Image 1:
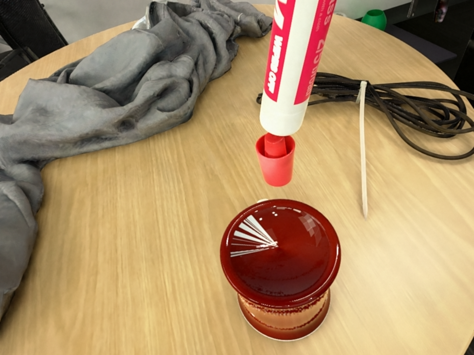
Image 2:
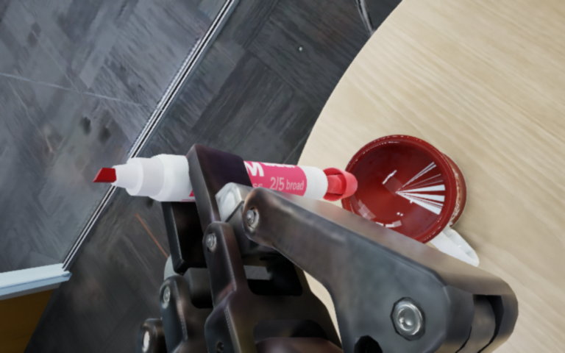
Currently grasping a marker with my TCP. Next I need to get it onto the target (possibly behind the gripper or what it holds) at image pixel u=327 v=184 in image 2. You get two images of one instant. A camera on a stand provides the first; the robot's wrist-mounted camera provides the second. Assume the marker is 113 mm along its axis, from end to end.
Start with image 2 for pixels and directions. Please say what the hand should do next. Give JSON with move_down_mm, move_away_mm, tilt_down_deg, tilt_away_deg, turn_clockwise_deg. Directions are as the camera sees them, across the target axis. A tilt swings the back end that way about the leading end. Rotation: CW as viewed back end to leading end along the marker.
{"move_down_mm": -0.4, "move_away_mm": -3.4, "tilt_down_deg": 0, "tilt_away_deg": -12, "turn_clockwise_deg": 0}
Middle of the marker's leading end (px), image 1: [280, 120]
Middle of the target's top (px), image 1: [274, 136]
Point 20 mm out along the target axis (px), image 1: [271, 100]
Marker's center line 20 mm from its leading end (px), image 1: [288, 83]
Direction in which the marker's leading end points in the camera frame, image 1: [-0.03, 0.55, 0.84]
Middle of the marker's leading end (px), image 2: [314, 184]
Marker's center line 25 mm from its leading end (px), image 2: [282, 183]
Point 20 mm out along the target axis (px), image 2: [311, 183]
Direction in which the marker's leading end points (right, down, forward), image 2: [0.66, 0.04, 0.75]
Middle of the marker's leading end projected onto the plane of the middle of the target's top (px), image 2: [321, 184]
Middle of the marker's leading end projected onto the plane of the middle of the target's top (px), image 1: [281, 137]
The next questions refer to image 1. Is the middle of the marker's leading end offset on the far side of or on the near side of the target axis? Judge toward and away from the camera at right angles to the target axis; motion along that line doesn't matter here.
Near side
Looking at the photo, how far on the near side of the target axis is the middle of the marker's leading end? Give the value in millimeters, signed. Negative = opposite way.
1
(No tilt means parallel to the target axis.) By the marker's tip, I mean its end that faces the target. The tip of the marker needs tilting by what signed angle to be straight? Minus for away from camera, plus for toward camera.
+6.4°
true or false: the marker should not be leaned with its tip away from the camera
true
